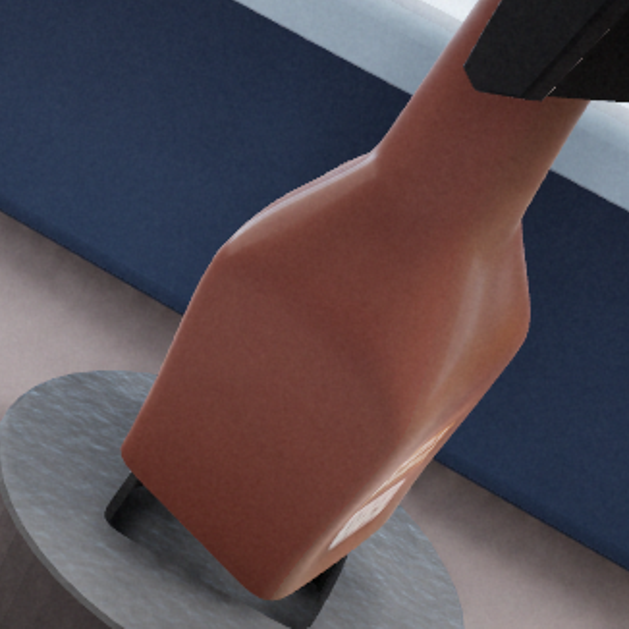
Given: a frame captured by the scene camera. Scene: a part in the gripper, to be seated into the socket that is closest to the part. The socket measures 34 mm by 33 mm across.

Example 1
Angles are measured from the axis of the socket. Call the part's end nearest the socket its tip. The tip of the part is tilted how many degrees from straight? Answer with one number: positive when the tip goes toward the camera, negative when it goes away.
-13°
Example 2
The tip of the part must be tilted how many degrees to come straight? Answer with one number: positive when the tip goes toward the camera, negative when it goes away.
+13°
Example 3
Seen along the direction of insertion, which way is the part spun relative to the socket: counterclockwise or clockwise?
It's spun clockwise.
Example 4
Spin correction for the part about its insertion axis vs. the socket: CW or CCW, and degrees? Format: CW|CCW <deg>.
CCW 18
